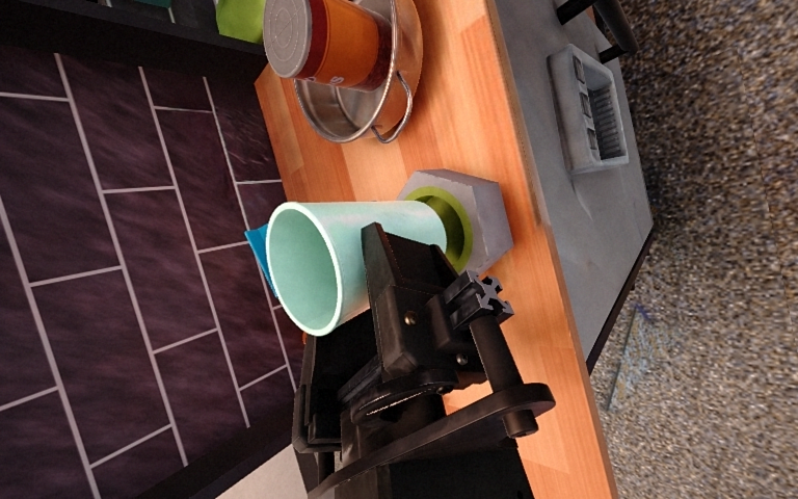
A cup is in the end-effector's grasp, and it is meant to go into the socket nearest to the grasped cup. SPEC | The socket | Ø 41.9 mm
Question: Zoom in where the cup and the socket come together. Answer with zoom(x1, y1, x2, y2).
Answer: zoom(280, 100, 540, 360)
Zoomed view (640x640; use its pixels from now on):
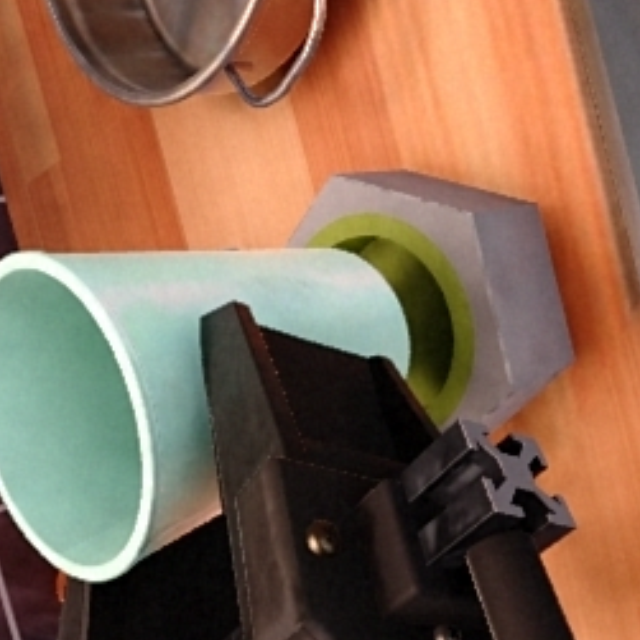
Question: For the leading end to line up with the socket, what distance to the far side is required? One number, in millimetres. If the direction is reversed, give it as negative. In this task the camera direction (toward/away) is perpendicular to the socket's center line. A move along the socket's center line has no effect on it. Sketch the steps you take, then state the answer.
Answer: Leading end at (336, 339), socket at (370, 331)
Gap along the axis ≈ 14.2 mm
Pushed straight in, it lands at (378, 327)
Its miss has a component of 8.7 px to the near side
Scale that way ≈ 3.6 px/mm
Offset = 8.7 / 3.6 = 2.4 mm
=> 2.4
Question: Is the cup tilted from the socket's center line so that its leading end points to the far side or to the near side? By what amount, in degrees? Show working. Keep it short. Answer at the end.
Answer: Leading end at (336, 339)
50 mm back along its center line: (138, 395)
If it were straight, that would be at (136, 399)
The difference has a component of 3.1 px to the near side
At about 3.54 px/mm, that's 3.1 / 3.54 = 0.9 mm
Its tail end leans asin(0.9 / 50) = 1° that way, so its leading end points to the far side
=> Far side, 1°
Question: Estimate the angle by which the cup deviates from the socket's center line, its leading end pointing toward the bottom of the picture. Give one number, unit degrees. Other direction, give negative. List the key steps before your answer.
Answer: Leading end at (336, 339)
50 mm back along its center line: (138, 395)
If it were straight, that would be at (136, 399)
The difference has a component of 3.4 px toward the top of the picture
At about 6.36 px/mm, that's 3.4 / 6.36 = 0.5 mm
Its tail end leans asin(0.5 / 50) = 1° that way, so its leading end points toward the bottom of the picture
=> 1
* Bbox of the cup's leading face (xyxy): [271, 248, 413, 427]
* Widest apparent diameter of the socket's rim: 191 px
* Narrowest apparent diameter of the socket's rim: 149 px
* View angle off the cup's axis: 40°
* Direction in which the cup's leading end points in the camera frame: [0.67, -0.20, 0.72]
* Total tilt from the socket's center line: 1°
